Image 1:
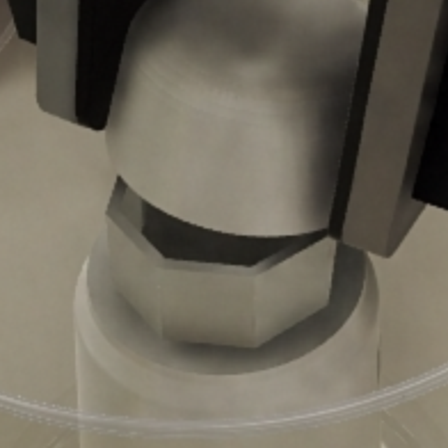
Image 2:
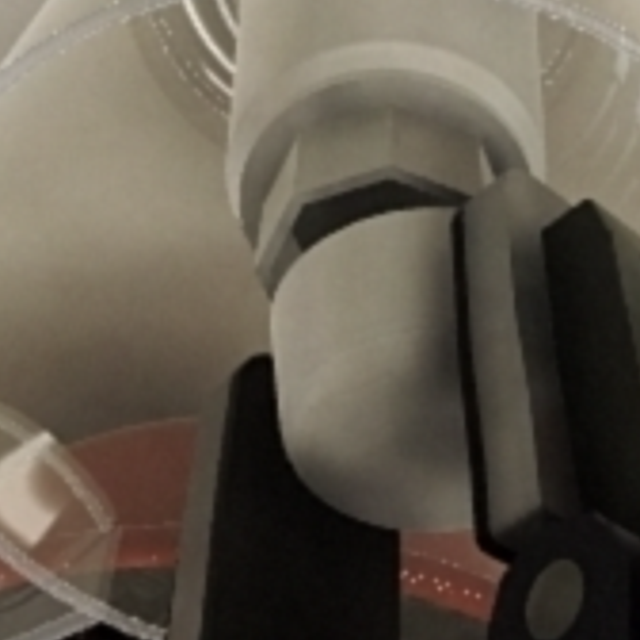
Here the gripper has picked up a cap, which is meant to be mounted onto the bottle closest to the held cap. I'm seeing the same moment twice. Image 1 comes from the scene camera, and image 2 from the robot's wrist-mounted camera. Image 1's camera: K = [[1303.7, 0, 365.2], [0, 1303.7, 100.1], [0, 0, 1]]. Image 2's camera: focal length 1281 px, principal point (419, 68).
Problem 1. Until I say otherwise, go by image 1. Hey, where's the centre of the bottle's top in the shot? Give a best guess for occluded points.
(225, 191)
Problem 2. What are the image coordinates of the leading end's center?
(250, 139)
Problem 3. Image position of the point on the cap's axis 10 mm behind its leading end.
(260, 67)
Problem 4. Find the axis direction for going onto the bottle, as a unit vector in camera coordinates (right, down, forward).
[-0.05, 0.77, 0.63]
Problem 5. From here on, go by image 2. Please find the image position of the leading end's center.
(430, 323)
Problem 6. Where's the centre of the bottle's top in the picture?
(385, 273)
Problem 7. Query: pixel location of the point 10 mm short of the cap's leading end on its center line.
(435, 405)
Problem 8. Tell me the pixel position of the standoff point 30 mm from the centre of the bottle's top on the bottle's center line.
(383, 512)
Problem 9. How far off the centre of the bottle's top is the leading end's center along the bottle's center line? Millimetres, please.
3 mm
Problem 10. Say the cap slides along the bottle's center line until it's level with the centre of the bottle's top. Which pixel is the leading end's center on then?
(429, 305)
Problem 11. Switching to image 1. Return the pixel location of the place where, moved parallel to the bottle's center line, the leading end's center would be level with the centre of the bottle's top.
(250, 157)
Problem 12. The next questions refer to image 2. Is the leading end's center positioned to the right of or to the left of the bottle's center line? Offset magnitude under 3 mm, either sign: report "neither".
Right
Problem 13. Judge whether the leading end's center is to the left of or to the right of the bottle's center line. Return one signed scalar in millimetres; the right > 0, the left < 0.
+4
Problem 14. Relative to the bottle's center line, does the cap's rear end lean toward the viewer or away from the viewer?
Away
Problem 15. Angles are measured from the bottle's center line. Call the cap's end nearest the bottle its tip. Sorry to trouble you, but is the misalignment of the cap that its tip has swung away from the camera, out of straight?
No
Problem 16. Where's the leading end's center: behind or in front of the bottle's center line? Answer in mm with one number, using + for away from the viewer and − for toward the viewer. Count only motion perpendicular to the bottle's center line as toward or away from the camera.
+4
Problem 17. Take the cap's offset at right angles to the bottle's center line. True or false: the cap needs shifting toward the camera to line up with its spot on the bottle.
True
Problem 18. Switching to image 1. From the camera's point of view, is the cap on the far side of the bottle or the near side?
The far side
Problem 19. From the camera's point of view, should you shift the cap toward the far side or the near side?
The near side
